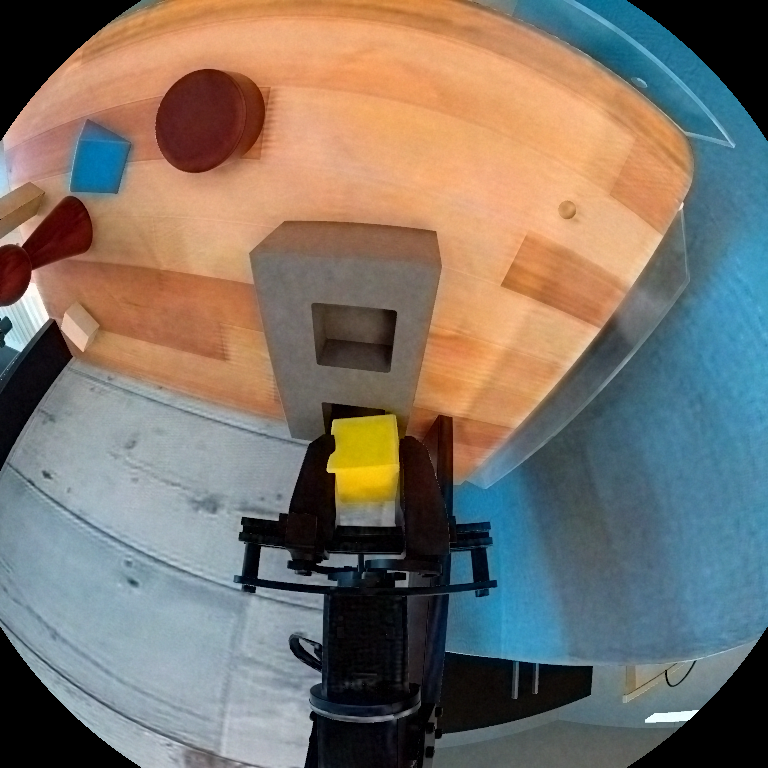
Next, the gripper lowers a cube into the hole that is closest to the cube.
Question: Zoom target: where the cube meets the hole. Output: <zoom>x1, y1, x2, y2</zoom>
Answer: <zoom>290, 350, 470, 530</zoom>
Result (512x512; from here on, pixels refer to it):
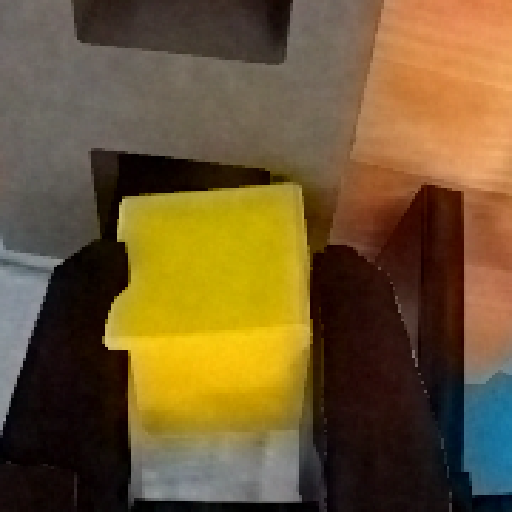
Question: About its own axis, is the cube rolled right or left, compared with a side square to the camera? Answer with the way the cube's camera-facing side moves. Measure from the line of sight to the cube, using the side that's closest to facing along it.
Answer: Left
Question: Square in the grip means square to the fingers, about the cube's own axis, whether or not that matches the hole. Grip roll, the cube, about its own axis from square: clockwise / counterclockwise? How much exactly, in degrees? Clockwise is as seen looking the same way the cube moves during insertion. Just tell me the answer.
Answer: 9° counterclockwise
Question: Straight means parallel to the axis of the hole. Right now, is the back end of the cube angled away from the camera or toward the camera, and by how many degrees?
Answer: Toward the camera, 8 degrees
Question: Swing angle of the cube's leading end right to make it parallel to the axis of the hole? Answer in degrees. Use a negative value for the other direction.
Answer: 5
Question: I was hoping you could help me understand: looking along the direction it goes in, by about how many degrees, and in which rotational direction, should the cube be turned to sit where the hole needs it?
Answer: 11° clockwise
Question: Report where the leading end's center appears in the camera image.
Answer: (222, 245)
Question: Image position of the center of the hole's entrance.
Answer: (179, 212)
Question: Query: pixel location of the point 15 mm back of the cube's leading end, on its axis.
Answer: (220, 318)
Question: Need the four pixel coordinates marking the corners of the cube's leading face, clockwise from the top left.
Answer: (120, 194), (300, 178), (313, 290), (155, 302)
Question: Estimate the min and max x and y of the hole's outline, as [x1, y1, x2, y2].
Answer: [88, 147, 272, 268]
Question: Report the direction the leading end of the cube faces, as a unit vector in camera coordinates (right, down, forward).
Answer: [-0.02, -0.64, 0.77]
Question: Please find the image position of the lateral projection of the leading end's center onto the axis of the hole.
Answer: (174, 239)
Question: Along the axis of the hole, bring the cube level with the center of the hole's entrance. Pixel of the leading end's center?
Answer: (226, 218)
